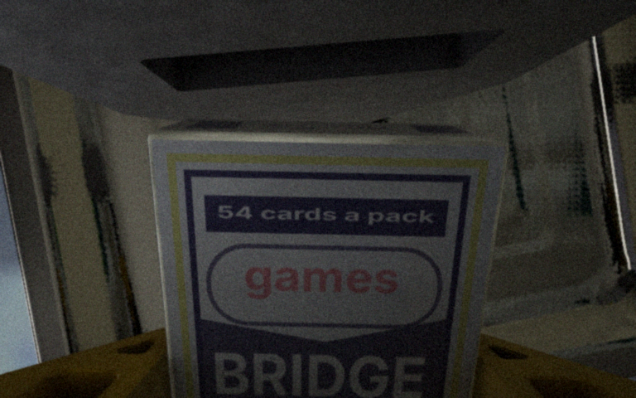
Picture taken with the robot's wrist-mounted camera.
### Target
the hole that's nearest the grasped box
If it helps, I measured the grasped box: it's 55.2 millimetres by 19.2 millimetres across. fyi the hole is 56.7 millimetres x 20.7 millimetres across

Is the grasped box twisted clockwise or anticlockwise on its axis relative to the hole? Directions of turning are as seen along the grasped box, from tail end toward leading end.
anticlockwise

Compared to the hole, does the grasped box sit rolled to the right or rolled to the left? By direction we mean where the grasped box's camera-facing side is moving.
left

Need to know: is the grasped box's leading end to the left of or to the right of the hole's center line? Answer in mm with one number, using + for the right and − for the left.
-0.1

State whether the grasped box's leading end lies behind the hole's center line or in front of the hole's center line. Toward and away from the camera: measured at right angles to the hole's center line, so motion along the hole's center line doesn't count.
in front

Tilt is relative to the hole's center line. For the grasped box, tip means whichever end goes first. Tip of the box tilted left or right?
Right

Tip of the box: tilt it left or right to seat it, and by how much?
Left by 6.5°

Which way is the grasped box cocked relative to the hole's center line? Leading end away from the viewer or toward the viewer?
toward

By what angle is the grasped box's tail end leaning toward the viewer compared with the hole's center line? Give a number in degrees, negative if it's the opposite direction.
-15.0
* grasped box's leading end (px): (326, 127)
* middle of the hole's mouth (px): (321, 64)
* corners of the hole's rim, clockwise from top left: (136, 60), (508, 28), (460, 67), (178, 91)
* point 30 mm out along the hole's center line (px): (336, 234)
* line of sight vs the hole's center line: 73.8 deg
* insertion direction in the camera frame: [-0.09, -1.00, -0.02]
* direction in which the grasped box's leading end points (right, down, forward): [0.02, -0.96, -0.28]

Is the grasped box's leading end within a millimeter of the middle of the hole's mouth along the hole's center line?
no
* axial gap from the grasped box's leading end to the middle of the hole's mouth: 11.4 mm
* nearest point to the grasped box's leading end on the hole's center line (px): (327, 129)
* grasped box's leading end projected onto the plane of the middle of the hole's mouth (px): (321, 60)
